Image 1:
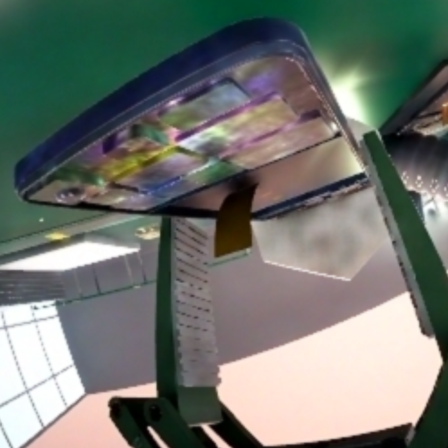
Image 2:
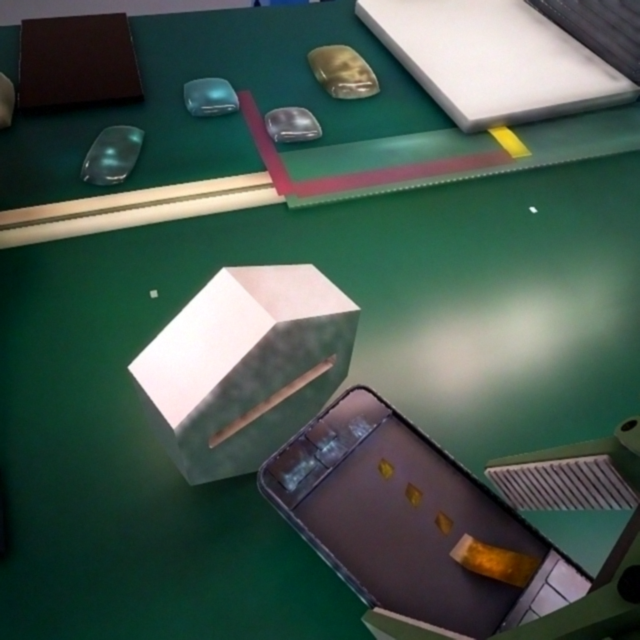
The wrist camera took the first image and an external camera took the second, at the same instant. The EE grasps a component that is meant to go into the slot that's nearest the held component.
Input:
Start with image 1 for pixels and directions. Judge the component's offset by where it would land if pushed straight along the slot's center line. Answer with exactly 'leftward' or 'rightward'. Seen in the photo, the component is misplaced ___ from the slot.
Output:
leftward

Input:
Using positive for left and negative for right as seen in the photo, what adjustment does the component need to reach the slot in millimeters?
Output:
-1.2 mm

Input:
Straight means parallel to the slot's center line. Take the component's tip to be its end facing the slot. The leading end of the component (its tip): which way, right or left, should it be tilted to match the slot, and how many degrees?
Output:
Left, 6°

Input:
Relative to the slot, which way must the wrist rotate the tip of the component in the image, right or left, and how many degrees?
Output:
Left, 6 degrees

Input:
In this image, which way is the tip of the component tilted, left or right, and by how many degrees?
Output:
Right, 6 degrees

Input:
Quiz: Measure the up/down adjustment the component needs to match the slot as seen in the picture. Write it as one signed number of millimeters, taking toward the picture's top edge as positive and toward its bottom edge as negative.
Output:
+2.7 mm
